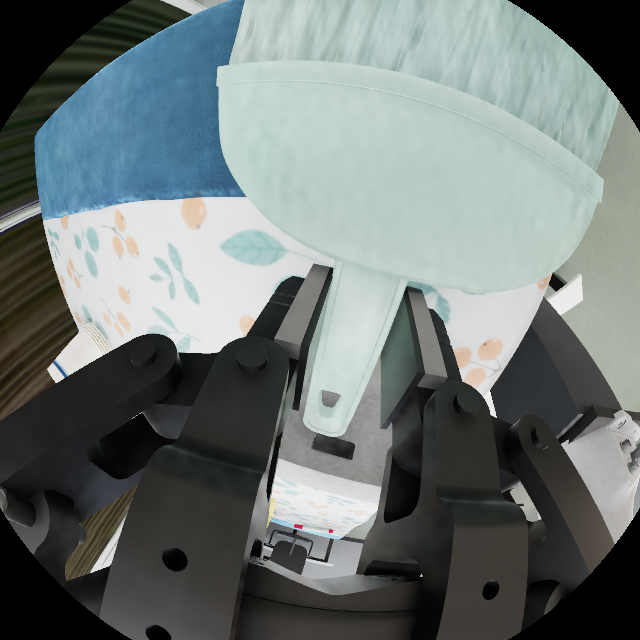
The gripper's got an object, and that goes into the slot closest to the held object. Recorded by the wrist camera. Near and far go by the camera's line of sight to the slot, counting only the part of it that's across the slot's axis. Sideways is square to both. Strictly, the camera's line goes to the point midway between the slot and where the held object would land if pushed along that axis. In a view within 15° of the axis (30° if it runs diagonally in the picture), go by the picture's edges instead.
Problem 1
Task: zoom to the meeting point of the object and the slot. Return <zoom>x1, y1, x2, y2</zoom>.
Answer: <zoom>190, 320, 400, 530</zoom>
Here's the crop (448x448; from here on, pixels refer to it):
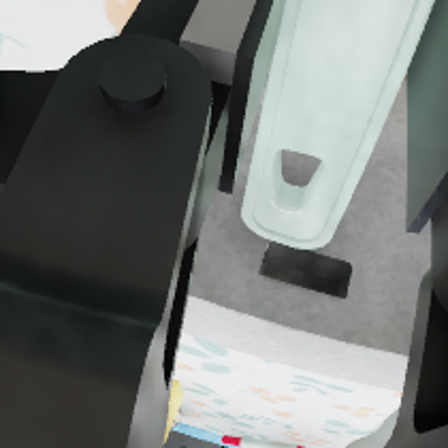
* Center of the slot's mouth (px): (307, 269)
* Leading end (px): (283, 229)
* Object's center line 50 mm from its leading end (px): (352, 45)
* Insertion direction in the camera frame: [-0.17, 0.79, 0.59]
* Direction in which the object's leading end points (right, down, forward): [-0.20, 0.82, 0.53]
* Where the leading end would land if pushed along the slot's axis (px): (272, 260)
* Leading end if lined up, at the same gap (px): (322, 239)
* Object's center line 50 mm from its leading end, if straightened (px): (345, 57)
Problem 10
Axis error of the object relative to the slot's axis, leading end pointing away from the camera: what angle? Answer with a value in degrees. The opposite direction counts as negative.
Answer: -4
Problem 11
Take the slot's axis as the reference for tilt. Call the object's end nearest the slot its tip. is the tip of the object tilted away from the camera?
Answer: no
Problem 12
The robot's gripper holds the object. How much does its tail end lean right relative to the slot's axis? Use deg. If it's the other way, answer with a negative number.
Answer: 0
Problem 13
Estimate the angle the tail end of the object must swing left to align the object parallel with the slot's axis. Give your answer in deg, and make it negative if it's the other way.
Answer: 0
